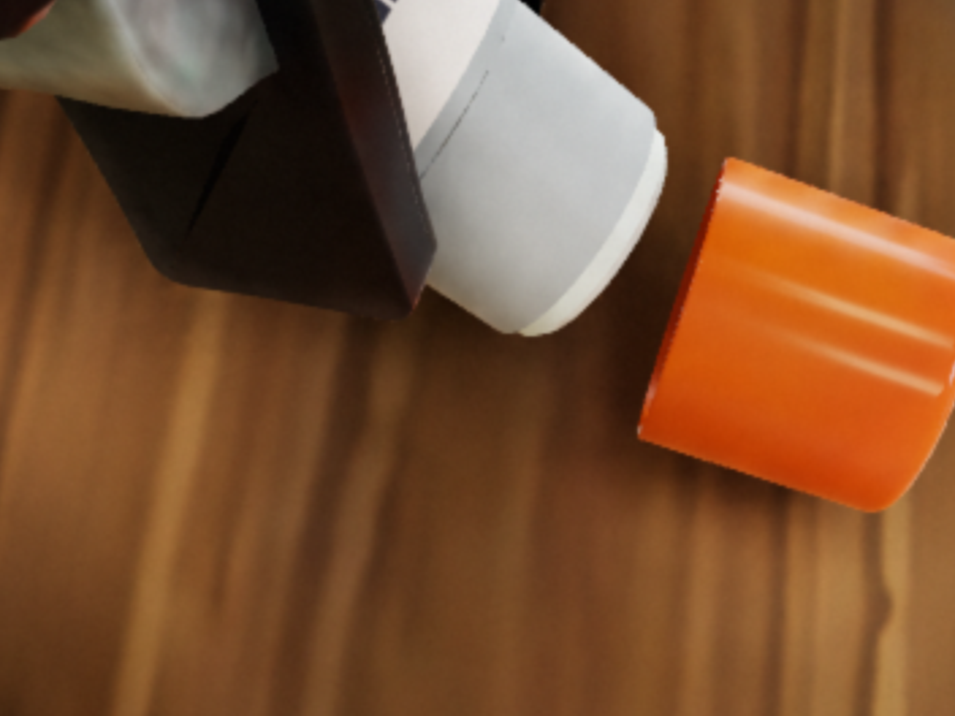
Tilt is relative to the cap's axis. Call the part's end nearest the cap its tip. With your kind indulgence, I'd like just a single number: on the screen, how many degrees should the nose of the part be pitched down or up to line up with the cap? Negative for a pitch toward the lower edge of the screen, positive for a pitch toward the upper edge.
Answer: +16°

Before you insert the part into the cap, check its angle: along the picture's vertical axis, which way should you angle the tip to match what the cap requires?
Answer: Up

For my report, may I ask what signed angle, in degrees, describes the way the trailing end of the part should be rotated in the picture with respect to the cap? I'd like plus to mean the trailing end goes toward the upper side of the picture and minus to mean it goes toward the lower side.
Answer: -16°

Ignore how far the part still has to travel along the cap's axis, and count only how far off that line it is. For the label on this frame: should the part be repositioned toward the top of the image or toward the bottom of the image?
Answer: Bottom

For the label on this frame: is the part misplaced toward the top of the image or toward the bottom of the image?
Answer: Top

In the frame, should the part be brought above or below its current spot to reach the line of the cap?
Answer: Below

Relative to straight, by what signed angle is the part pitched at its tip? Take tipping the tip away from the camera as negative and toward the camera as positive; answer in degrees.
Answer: -21°

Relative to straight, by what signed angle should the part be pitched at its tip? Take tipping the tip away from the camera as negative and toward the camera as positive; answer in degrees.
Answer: +21°
